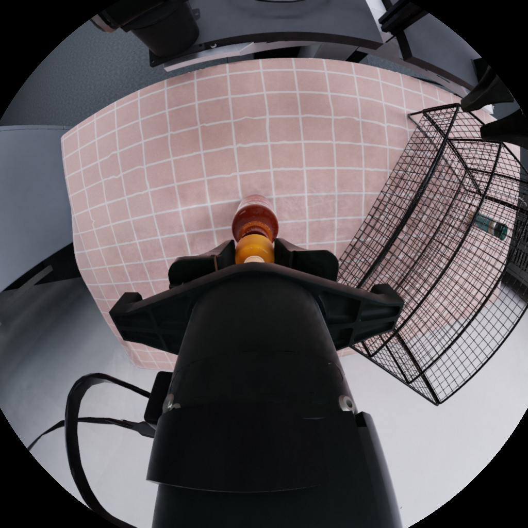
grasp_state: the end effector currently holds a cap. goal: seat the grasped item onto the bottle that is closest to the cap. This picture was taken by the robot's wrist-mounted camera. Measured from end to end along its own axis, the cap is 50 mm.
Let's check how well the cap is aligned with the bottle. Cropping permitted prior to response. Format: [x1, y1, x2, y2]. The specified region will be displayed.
[210, 200, 310, 300]
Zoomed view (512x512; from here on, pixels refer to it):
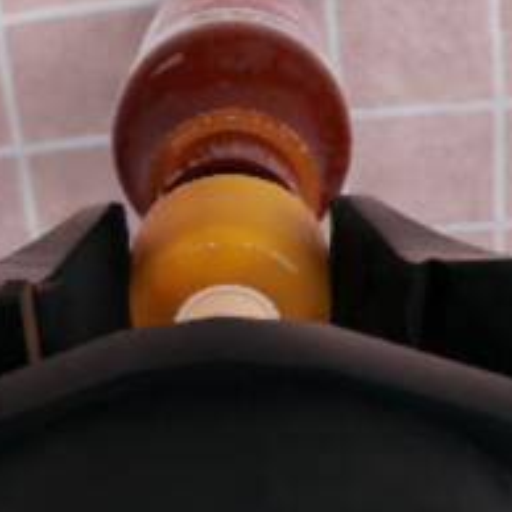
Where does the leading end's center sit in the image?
x=229, y=266
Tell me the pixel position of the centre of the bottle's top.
x=229, y=230
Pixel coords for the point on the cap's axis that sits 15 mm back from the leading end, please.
x=230, y=311
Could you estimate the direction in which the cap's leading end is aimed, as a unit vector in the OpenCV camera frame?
[-0.05, -0.49, 0.87]
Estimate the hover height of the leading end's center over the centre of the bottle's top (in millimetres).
4 mm
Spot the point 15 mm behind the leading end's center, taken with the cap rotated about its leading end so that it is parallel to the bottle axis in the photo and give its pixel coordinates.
x=228, y=305
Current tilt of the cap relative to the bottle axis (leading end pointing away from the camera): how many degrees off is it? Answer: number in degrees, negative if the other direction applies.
-3
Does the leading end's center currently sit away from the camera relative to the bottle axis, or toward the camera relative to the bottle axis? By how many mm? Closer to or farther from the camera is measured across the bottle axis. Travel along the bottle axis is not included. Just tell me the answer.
Away, 5 mm
